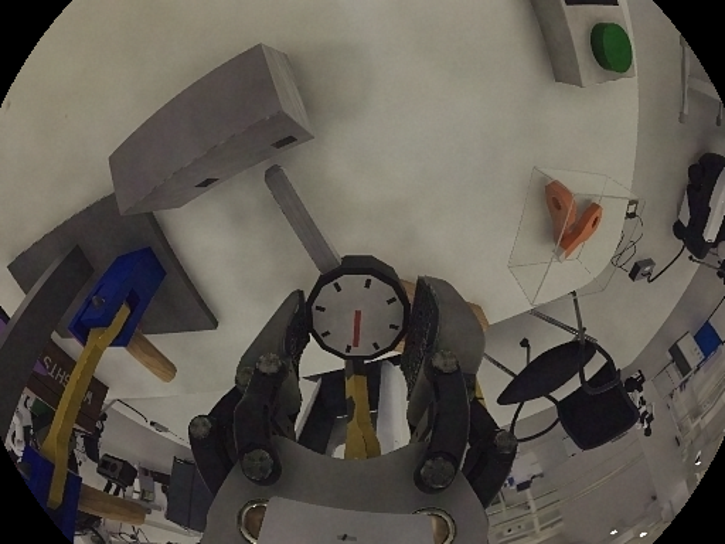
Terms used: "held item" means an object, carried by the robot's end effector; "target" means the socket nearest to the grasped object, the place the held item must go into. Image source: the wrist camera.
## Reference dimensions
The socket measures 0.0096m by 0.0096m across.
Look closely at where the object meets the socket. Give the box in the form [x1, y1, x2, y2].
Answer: [180, 90, 330, 240]
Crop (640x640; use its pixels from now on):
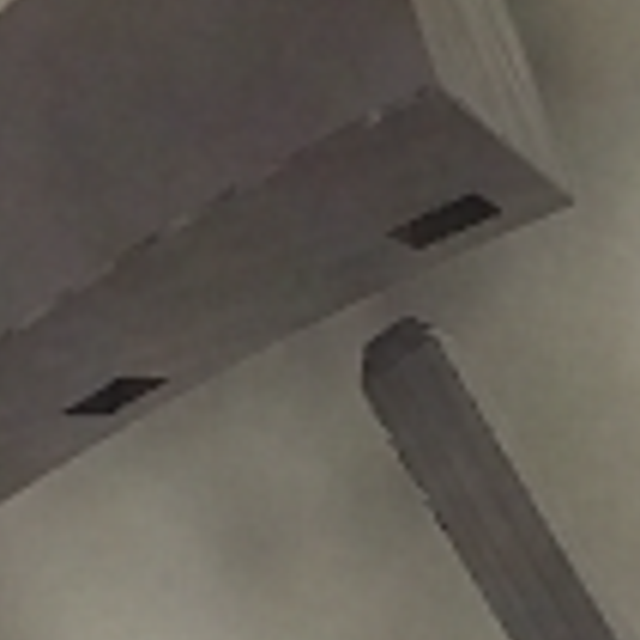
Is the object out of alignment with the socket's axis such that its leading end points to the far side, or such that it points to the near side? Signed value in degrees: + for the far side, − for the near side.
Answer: 0
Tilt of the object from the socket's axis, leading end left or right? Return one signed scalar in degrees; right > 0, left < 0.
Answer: -11
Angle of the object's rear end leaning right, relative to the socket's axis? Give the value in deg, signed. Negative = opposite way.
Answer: 11
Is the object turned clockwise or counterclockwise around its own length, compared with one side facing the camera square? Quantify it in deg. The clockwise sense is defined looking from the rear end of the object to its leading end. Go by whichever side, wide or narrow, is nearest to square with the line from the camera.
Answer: Hard to tell from this view: probably between 8° clockwise and 23° counterclockwise. I'd look again from closer, or from another side.
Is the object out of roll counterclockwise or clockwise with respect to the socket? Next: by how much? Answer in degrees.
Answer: Hard to tell from this view: probably between 24° clockwise and 7° counterclockwise. I'd look again from closer, or from another side.
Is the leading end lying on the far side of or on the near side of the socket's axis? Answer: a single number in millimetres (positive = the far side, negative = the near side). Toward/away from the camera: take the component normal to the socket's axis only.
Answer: 2.9
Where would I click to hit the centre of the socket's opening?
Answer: (444,222)
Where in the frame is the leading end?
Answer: (391,332)
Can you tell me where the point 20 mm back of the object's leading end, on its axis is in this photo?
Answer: (493,502)
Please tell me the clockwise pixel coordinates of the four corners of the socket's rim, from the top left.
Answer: (382,234), (473,192), (504,212), (419,250)
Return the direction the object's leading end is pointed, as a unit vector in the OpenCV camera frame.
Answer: [-0.50, -0.83, -0.25]
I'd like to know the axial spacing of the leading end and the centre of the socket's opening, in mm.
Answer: 8.0
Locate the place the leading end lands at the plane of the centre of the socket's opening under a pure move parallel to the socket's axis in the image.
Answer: (367,260)
